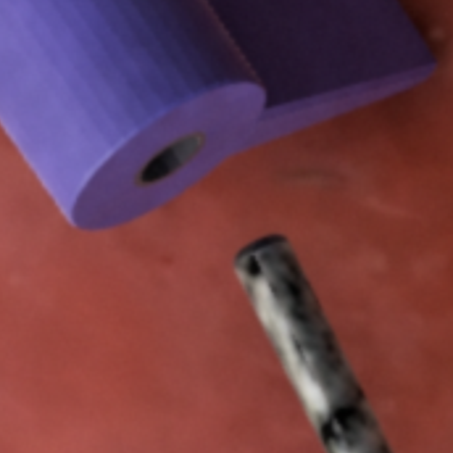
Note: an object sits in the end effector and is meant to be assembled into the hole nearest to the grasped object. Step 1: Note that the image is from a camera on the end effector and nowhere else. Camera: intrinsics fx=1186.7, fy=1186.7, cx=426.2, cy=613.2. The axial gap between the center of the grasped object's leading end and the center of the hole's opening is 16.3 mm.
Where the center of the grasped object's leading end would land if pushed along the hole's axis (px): [193, 152]
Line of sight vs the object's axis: 76.6°
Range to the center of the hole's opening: 18.9 cm
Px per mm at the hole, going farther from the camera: 2.2

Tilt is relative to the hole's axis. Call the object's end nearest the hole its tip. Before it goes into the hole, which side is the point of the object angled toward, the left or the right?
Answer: It's angled toward the right.

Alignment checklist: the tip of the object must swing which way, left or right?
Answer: left
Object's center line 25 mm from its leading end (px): [332, 397]

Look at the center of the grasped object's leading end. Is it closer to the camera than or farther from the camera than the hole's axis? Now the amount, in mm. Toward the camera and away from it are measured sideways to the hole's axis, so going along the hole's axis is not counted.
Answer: Farther, 3.5 mm

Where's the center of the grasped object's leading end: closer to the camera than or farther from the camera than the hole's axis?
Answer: Farther
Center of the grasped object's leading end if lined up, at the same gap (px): [235, 255]
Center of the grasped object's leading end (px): [257, 246]
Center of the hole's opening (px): [170, 159]
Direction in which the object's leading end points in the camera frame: [-0.44, -0.89, -0.09]

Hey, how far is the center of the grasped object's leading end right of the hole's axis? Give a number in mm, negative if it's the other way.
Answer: +3.4
